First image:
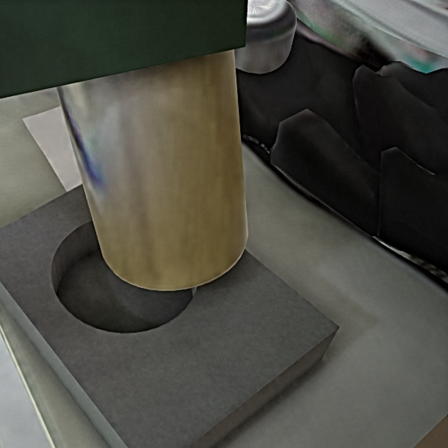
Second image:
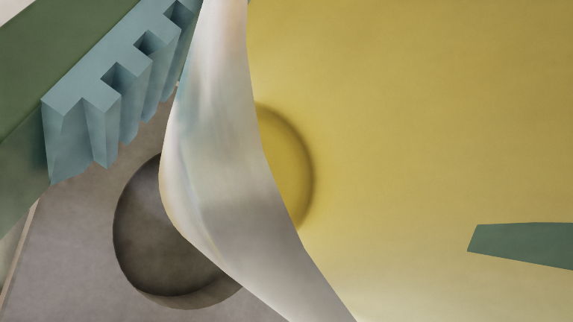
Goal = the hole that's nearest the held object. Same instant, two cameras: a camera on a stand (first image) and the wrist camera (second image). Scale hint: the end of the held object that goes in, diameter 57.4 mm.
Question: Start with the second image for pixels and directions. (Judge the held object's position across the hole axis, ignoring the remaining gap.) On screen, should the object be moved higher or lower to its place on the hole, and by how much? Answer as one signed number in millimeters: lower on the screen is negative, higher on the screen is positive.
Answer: -18 mm
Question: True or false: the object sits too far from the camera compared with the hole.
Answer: True
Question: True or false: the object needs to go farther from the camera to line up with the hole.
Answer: False
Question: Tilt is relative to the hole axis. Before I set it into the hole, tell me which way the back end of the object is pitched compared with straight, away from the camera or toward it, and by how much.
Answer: Toward the camera by 15°
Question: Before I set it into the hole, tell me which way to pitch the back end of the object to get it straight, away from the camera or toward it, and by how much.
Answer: Away from the camera by 15°
